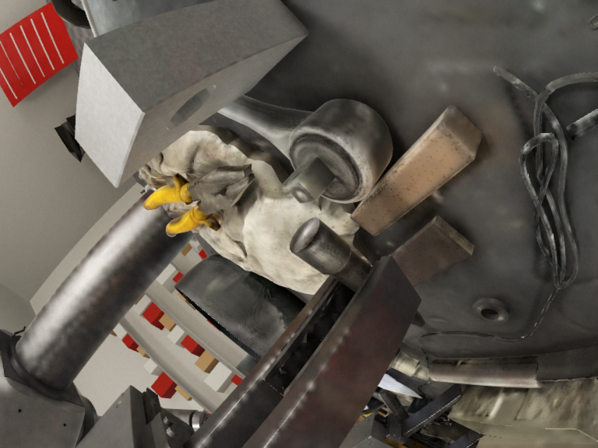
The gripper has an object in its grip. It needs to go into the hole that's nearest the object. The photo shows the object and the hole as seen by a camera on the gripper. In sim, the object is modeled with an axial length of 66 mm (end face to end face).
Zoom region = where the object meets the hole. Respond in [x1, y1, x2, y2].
[50, 0, 410, 360]
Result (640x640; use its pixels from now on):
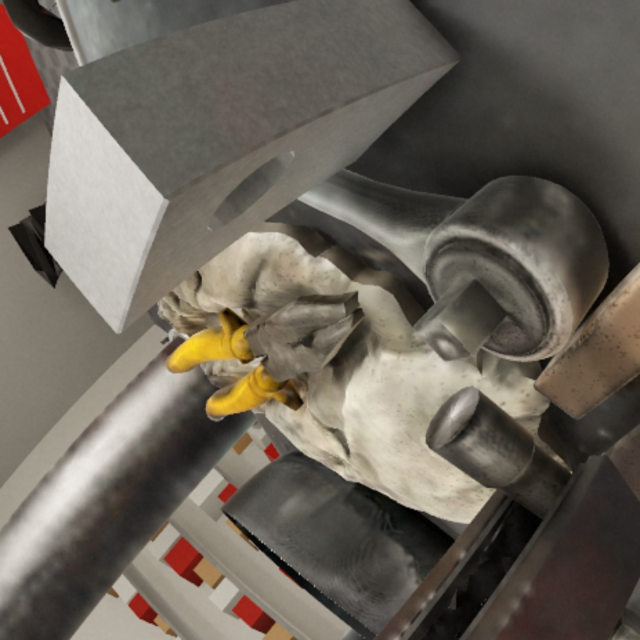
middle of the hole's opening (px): [251, 191]
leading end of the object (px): [450, 416]
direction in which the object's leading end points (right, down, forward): [-0.74, -0.57, -0.35]
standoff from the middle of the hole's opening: 49.6 mm
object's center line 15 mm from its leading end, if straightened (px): [503, 475]
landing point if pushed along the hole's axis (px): [247, 188]
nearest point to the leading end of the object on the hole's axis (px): [446, 411]

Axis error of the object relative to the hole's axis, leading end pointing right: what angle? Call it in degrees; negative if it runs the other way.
-10

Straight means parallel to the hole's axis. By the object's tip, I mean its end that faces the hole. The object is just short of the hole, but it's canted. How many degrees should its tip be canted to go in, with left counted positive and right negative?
-10°

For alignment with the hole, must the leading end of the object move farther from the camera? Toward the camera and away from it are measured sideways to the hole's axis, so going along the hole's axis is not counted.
yes

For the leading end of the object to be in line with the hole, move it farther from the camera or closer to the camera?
farther

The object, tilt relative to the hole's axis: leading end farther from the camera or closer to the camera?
closer

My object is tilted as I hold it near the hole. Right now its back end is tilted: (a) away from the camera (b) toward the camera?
a

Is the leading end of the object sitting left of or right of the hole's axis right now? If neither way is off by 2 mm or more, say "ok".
ok
